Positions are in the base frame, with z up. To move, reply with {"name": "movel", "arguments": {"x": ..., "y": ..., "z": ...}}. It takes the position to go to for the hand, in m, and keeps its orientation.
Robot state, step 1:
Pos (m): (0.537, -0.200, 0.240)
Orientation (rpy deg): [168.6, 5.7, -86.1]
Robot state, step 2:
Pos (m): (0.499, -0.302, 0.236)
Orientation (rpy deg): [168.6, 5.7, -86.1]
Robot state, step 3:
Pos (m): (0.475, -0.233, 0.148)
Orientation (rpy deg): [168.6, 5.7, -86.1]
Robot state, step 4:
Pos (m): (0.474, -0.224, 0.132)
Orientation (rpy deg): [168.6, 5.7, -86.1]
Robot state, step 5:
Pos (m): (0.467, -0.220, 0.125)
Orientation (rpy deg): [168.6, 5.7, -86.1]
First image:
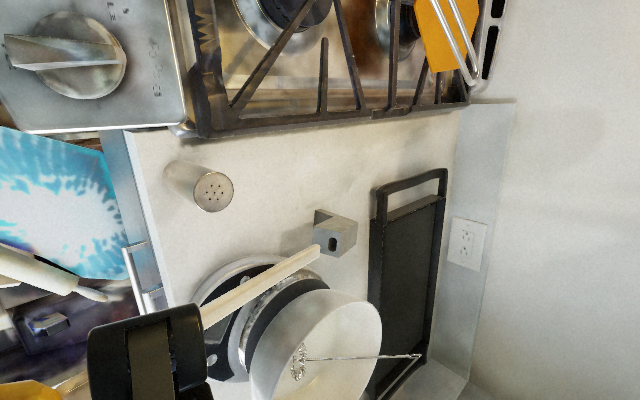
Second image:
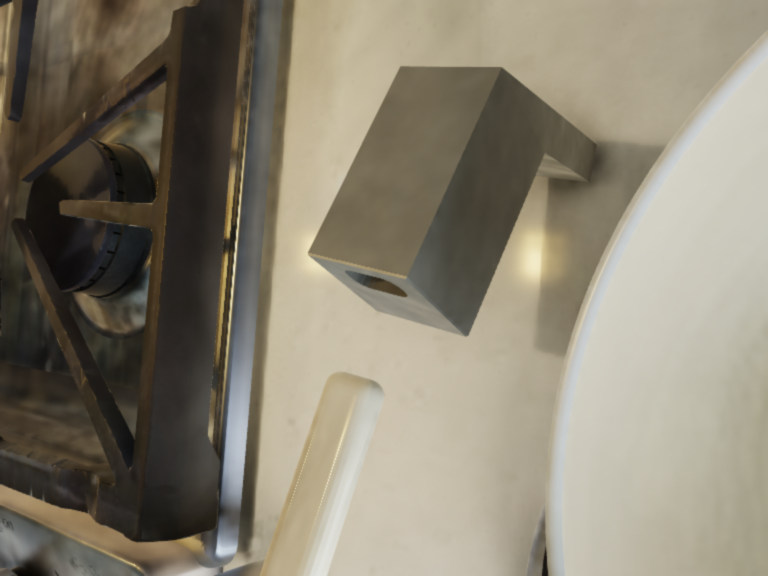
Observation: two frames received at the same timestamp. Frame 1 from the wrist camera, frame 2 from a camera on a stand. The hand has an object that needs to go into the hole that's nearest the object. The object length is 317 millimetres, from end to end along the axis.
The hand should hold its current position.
{"name": "movel", "arguments": {"x": 0.467, "y": -0.220, "z": 0.125}}
